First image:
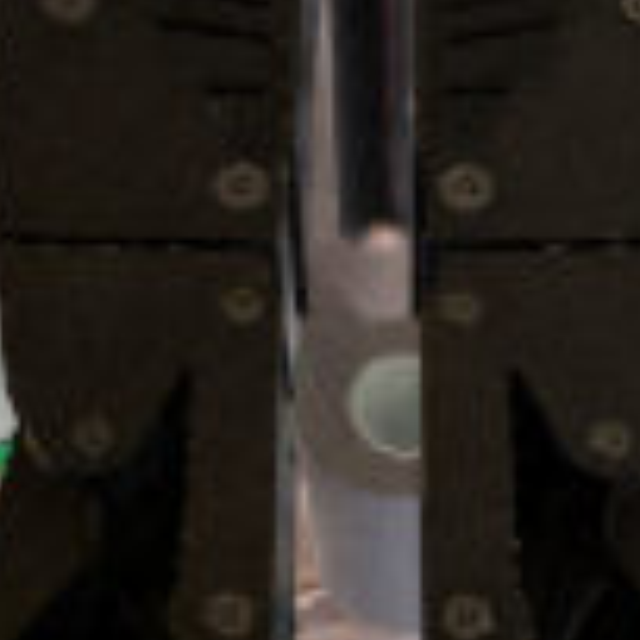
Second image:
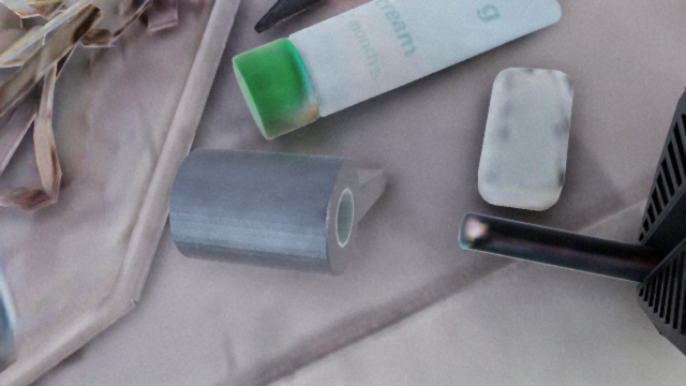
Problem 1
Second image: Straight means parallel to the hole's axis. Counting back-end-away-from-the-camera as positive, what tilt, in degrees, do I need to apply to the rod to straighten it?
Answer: -10 degrees
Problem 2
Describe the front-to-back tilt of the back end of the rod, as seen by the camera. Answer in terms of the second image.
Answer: Leaning away from the camera
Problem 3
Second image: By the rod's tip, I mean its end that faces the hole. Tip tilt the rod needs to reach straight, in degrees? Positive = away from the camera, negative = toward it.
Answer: +10°
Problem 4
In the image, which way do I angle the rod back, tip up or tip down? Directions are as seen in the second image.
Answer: Tip down
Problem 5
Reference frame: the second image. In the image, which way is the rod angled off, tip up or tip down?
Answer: Tip up
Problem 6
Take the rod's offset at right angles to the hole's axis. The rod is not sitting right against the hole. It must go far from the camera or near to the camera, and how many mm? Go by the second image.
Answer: Near to the camera, by 9.1 mm.
